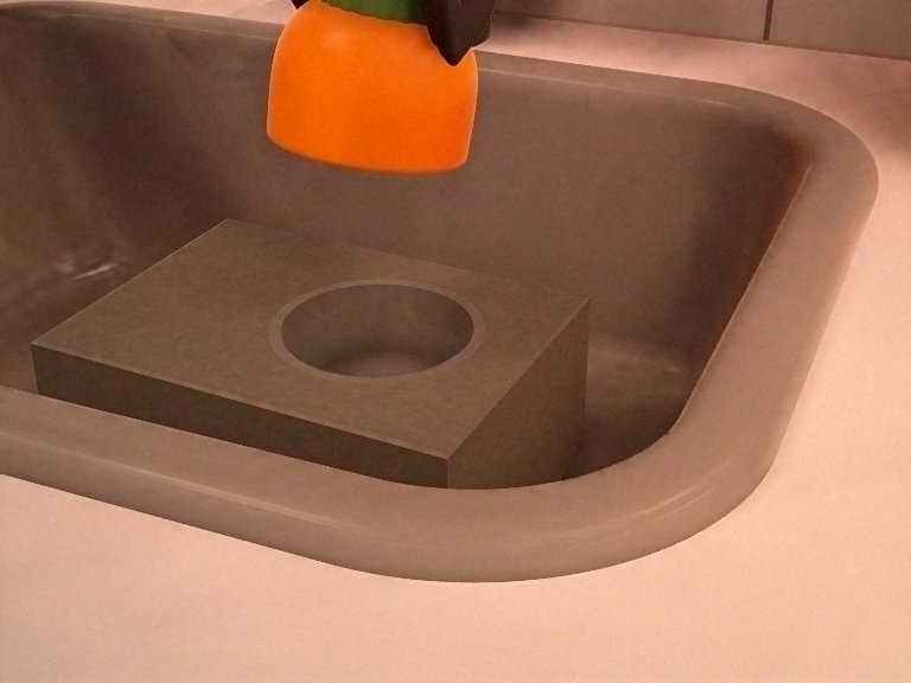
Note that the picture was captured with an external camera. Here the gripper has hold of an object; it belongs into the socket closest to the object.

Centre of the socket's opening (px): [376, 327]
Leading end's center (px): [366, 145]
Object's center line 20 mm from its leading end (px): [380, 35]
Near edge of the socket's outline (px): [378, 377]
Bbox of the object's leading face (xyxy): [266, 118, 466, 175]
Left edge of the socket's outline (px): [278, 330]
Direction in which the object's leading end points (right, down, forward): [-0.15, 0.92, 0.37]
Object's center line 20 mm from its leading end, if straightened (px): [362, 37]
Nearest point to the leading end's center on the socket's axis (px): [371, 145]
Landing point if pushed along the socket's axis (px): [372, 326]

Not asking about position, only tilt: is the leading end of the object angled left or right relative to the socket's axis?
Left

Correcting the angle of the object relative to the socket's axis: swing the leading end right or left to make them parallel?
Right

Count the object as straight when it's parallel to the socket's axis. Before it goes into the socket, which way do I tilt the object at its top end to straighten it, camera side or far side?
Camera side

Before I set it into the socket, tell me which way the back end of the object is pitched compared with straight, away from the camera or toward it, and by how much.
Away from the camera by 6°

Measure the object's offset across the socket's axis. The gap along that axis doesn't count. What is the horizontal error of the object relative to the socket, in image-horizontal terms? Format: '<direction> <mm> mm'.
left 0.9 mm

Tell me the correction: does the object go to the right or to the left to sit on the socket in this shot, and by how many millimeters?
To the right, 0.9 millimeters
